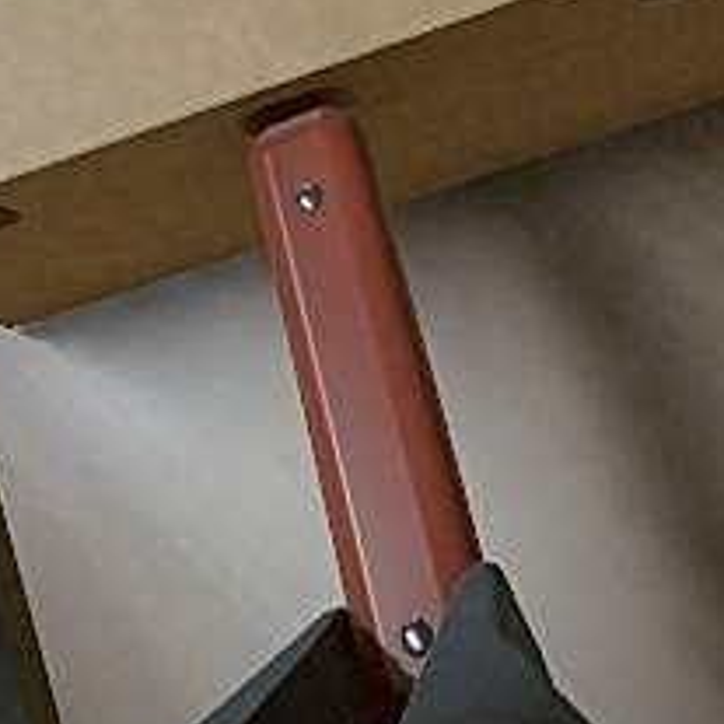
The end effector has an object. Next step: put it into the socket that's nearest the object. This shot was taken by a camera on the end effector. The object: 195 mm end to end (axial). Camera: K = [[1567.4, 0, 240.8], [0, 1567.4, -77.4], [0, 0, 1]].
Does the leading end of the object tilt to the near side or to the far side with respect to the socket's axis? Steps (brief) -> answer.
If it were straight, the object would be seen about 69° from end-on
It's seen about 63° from end-on
Its rear end leans 69 - 63 = 6° to the near side, so its leading end points to the far side
Answer: Far side
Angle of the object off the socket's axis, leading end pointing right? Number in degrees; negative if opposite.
-1
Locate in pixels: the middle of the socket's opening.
x=296, y=111
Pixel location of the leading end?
x=301, y=123
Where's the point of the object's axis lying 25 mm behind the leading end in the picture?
x=342, y=285
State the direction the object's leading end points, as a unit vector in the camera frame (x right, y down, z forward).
[-0.20, -0.80, 0.57]
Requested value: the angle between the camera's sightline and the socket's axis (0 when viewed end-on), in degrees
69°
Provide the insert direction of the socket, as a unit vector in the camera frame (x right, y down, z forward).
[-0.20, -0.86, 0.47]
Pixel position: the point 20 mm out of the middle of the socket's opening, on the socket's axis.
x=326, y=241
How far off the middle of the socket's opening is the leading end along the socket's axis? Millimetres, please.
3.6 mm
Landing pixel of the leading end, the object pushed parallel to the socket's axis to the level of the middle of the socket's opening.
x=296, y=101
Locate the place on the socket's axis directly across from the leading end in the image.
x=301, y=133
